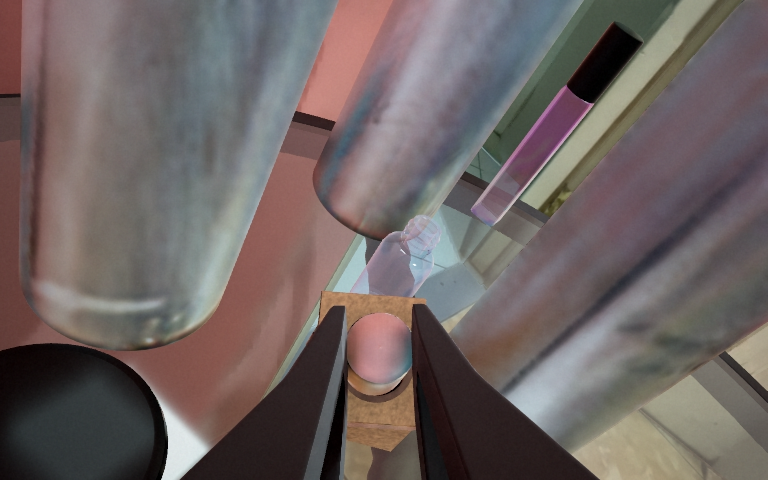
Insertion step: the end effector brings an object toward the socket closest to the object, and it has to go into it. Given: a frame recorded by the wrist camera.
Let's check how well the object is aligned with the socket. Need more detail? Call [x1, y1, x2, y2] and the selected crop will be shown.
[300, 300, 430, 430]
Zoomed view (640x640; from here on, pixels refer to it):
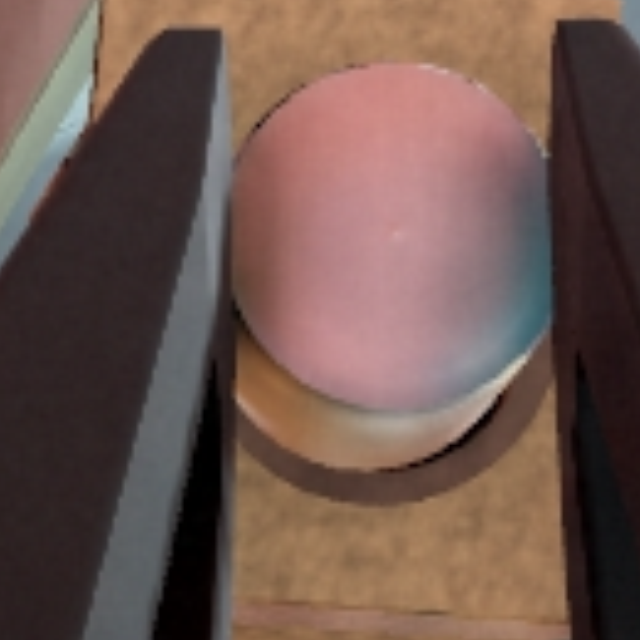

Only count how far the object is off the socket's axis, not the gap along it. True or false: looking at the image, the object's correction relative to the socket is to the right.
True

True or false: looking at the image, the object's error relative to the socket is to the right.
False

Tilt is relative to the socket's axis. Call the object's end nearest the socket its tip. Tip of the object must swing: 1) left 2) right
2

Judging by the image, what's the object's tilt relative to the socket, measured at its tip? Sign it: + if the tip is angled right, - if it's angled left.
-2°

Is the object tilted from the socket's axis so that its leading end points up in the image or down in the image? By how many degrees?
down, 1 degree

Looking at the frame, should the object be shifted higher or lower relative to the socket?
Higher

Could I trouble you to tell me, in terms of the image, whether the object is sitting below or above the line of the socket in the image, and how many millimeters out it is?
Below, 2.6 mm

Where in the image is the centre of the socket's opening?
(377, 312)

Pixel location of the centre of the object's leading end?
(364, 312)

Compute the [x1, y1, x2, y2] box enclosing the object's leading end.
[210, 161, 516, 471]

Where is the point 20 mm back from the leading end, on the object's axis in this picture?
(392, 239)

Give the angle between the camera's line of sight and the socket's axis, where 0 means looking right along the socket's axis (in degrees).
9 degrees

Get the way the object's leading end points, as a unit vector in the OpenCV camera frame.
[-0.08, 0.38, 0.92]

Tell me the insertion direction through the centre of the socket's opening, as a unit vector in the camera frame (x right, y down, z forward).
[-0.06, 0.36, 0.93]

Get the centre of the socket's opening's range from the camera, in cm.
16.6 cm

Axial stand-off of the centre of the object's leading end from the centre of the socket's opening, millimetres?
Unclear when looking along the axis: about 5 to 23 mm. A side view would settle it.

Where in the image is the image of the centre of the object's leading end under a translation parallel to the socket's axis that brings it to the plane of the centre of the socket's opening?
(352, 356)

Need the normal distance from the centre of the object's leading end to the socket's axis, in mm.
3.0 mm
